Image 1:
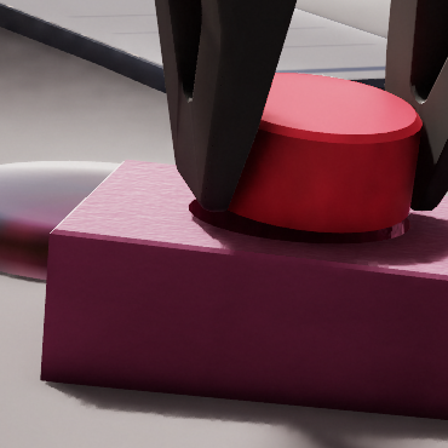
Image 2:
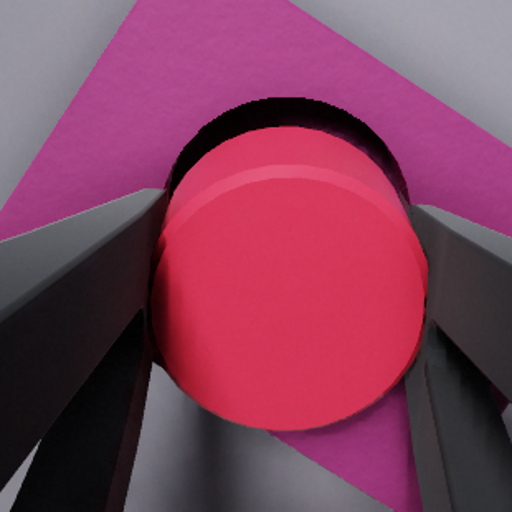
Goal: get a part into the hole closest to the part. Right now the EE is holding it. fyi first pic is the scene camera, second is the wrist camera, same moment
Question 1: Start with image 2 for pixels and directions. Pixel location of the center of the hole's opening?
[286, 222]

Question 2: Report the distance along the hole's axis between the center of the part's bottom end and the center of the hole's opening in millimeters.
3.3 mm

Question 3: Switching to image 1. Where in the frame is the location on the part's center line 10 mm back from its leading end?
[314, 129]

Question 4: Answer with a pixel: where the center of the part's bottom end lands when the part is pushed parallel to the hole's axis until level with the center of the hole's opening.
[303, 218]

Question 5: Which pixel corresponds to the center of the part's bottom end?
[305, 196]

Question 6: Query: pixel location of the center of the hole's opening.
[299, 215]

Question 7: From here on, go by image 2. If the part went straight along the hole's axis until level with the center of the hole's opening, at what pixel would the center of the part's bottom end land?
[284, 235]

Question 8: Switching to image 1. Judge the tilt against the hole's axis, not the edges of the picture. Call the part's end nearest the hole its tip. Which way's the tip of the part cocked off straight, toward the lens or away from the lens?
Away

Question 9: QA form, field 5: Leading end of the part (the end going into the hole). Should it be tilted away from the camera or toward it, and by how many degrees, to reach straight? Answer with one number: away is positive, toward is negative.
-5°

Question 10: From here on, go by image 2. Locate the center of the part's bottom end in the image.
[284, 244]

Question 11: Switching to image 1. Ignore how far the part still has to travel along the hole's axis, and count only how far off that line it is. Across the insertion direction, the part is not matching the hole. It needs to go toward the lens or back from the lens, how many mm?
Back from the lens, 1.7 mm.

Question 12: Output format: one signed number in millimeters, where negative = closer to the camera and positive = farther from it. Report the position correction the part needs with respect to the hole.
1.7

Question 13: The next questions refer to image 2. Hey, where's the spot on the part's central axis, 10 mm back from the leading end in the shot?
[287, 287]

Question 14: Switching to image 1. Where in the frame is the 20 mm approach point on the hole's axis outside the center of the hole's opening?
[311, 78]
